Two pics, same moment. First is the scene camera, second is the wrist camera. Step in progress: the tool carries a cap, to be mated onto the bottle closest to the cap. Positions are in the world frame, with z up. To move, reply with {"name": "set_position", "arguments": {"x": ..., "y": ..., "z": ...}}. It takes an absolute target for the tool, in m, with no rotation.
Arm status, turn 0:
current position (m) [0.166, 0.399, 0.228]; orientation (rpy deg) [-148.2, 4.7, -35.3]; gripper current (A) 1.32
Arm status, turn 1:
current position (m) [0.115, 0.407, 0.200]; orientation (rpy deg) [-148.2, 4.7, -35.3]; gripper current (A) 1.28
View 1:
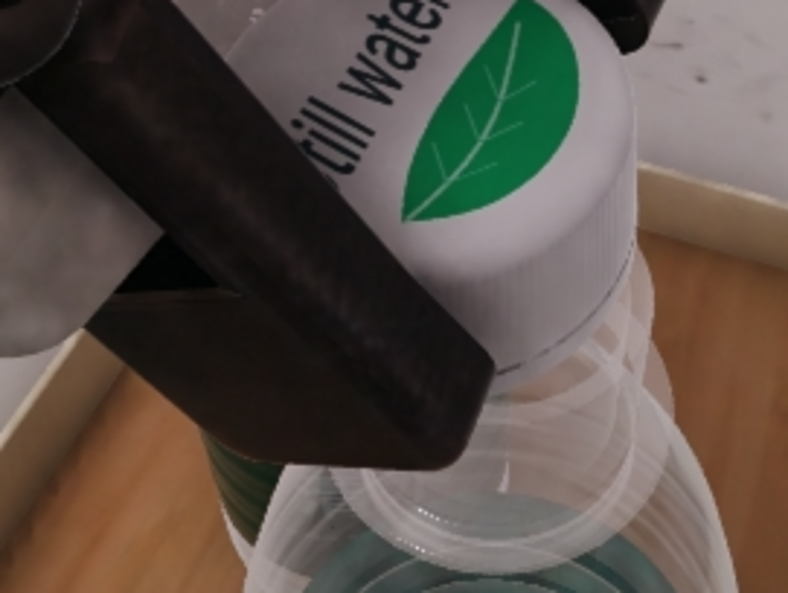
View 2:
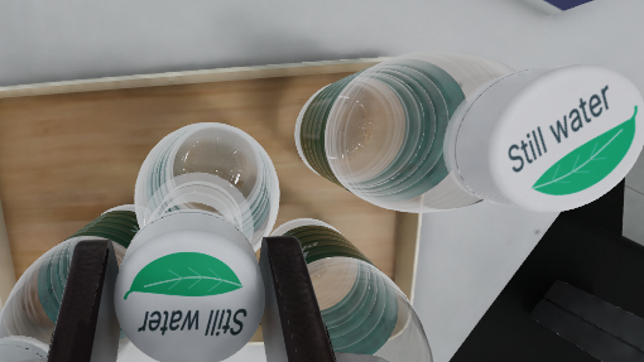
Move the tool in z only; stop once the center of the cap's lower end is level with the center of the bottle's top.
{"name": "set_position", "arguments": {"x": 0.115, "y": 0.407, "z": 0.195}}
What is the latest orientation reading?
[-148.2, 4.7, -35.3]
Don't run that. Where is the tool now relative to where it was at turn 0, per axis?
[-0.051, 0.008, -0.028]
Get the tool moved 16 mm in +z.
{"name": "set_position", "arguments": {"x": 0.115, "y": 0.407, "z": 0.216}}
